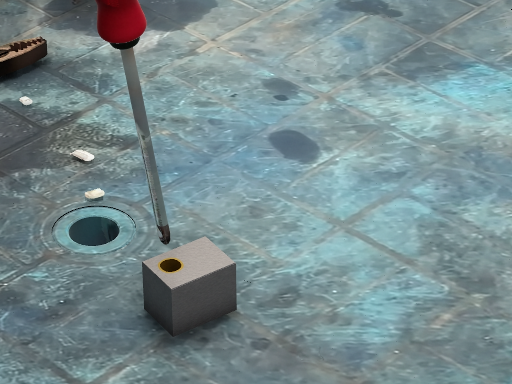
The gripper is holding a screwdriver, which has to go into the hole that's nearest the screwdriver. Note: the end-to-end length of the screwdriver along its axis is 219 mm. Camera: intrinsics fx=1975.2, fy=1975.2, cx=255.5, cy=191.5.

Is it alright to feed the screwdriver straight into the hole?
Not yet. Swing the screwdriver's top 7 degrees to the right and 3 degrees away from the viewer, pivoting on its bottom. Move the screwdriver 1.8 mm to the right and 2.5 mm away from the viewer. Then push it straight in.

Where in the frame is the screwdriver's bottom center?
[166, 244]

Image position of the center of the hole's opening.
[170, 265]

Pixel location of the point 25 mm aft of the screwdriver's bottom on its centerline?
[158, 204]

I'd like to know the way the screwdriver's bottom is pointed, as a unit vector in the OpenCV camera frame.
[0.13, 0.77, 0.62]

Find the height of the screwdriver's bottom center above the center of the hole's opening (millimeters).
14.9

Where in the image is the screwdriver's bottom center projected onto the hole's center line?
[169, 240]

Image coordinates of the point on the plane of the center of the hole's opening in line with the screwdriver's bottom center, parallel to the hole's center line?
[167, 268]
